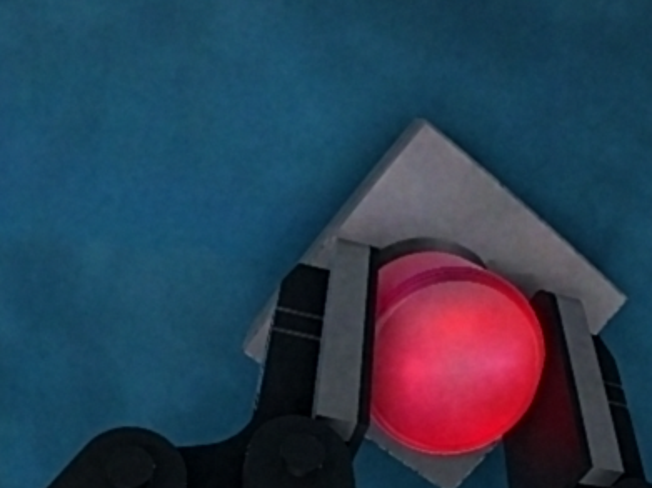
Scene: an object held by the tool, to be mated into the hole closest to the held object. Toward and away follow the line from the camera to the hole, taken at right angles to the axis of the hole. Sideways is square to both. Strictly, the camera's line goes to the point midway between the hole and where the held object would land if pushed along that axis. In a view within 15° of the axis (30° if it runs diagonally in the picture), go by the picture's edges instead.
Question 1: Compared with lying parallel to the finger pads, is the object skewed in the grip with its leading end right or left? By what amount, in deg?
left, 1 degree
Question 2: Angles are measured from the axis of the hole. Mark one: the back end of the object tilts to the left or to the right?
right
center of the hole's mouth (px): (423, 320)
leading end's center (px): (429, 336)
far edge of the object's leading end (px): (457, 408)
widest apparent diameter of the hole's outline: 169 px
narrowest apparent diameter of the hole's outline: 159 px
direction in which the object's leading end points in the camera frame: [-0.17, -0.29, 0.94]
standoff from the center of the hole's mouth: 10 mm
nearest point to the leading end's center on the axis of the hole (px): (429, 336)
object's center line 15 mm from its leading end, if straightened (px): (440, 366)
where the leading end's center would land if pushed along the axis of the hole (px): (422, 320)
